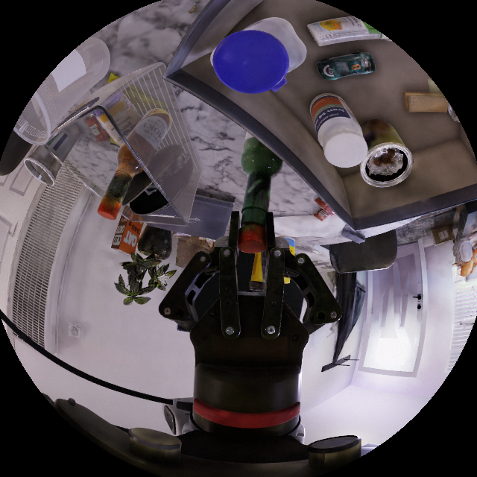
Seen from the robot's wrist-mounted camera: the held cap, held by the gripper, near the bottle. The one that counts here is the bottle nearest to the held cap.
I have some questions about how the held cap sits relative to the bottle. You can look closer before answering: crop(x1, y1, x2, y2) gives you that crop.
crop(200, 200, 300, 300)
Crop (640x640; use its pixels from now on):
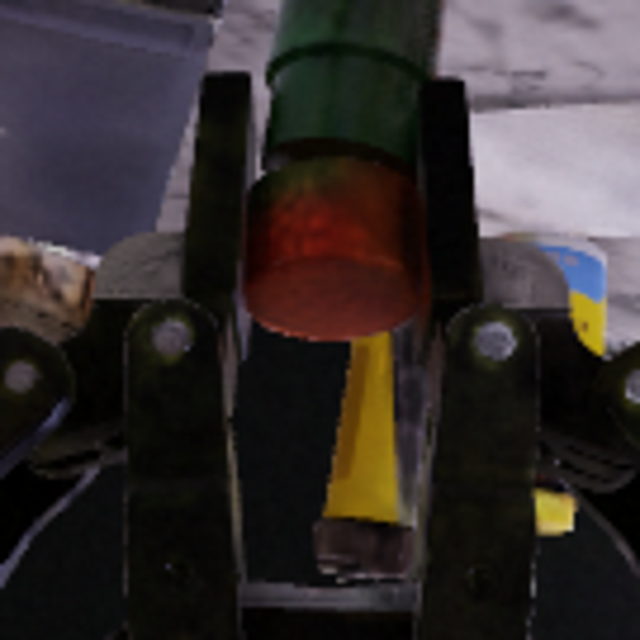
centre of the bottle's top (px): (339, 174)
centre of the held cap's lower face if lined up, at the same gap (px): (335, 200)
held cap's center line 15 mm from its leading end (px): (333, 301)
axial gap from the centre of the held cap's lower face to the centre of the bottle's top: 4.0 mm
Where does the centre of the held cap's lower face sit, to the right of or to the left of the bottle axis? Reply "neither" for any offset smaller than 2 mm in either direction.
neither
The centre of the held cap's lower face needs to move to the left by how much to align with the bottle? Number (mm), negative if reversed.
-0.2
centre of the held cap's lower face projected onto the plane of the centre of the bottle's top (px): (336, 181)
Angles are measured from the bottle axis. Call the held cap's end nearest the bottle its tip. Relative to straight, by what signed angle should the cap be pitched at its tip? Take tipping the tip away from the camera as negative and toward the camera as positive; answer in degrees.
+9.7°
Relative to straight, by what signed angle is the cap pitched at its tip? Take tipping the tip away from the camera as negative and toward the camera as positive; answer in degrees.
-9.7°
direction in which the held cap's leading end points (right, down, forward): [0.04, -0.87, 0.50]
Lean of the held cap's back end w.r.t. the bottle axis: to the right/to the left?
right
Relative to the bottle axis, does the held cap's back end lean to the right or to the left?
right
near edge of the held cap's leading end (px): (338, 155)
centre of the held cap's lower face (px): (333, 207)
